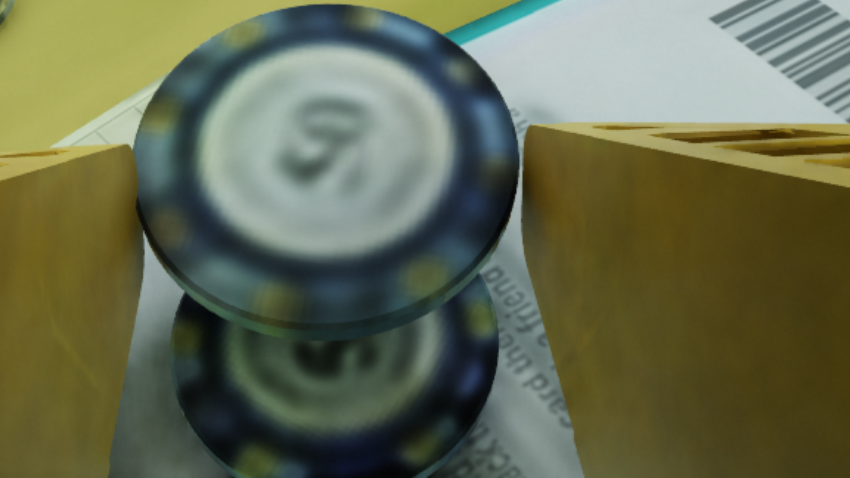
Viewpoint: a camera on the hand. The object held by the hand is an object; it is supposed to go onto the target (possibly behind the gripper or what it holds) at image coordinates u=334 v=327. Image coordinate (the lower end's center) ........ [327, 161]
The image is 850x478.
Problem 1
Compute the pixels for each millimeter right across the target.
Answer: 8.2
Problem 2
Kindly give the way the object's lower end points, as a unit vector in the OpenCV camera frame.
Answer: [-0.01, 0.63, 0.78]
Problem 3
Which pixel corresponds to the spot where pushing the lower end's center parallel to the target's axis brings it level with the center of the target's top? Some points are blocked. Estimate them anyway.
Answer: [337, 297]
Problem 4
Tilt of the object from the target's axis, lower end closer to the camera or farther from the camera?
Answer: farther
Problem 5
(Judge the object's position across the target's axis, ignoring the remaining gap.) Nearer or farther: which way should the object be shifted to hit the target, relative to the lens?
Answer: Nearer
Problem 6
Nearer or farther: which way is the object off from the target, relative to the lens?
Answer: Farther
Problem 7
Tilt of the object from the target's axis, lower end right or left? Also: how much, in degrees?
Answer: 0.5° left
